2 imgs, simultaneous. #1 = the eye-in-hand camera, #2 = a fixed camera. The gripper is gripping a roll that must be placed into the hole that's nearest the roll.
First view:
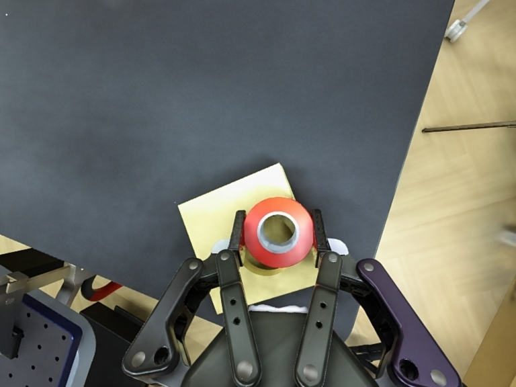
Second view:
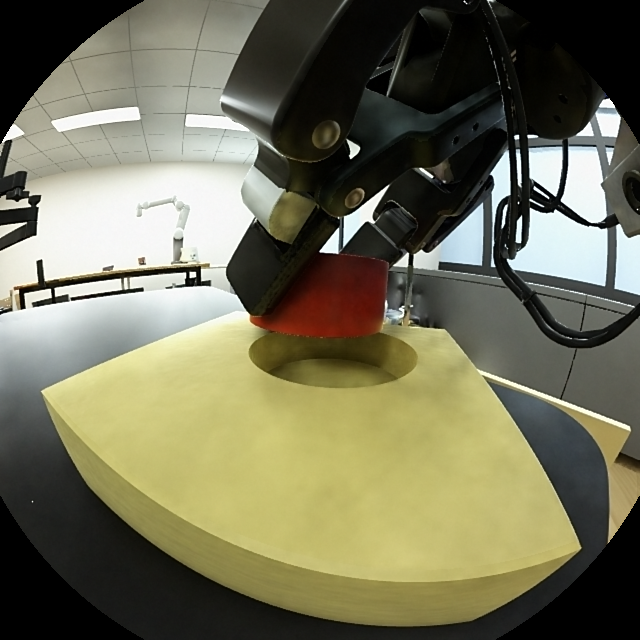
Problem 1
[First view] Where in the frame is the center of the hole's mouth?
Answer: x=264, y=245
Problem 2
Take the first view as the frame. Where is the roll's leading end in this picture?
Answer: x=279, y=226
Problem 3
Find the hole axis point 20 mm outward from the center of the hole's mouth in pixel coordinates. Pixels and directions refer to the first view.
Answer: x=260, y=251
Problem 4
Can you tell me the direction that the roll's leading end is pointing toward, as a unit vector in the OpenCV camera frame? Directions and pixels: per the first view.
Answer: [0.13, -0.01, 0.99]
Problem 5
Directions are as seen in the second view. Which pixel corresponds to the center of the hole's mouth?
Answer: x=333, y=347
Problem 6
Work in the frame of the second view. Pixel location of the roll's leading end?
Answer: x=316, y=320
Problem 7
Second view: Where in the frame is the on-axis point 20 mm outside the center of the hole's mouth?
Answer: x=336, y=283
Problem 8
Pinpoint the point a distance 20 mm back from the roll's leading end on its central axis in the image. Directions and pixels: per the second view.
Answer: x=319, y=269
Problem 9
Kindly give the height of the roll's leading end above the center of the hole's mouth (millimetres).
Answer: 3.4 mm
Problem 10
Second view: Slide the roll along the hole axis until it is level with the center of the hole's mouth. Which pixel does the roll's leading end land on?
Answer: x=315, y=329
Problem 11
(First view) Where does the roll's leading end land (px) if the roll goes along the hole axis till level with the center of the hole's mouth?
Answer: x=279, y=226
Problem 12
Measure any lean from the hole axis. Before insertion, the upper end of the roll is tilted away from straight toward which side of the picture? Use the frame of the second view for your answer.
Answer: Right
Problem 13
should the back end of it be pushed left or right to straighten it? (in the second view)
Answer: left
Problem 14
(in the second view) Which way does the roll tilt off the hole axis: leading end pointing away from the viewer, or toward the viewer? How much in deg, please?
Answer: toward, 3°
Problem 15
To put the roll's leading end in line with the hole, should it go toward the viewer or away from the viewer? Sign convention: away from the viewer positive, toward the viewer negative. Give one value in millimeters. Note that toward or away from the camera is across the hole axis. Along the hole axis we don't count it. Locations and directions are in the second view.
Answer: -20.3
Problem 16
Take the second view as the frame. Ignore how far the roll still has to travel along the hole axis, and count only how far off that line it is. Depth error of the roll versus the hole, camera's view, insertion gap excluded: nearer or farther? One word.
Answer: farther
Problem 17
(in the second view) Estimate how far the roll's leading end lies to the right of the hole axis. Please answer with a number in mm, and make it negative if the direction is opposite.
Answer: -6.4
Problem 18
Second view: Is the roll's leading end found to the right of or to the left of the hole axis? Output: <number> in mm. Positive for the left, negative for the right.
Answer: 6.4
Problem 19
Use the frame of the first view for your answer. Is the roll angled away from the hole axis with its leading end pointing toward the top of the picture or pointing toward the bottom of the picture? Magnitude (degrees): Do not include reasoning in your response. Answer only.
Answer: 0°
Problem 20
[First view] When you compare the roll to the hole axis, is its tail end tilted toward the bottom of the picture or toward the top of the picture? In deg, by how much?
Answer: 0°
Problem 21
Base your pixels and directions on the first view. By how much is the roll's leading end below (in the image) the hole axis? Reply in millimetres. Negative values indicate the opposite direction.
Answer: -16.8
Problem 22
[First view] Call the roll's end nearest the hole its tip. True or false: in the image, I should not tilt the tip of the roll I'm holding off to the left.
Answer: True
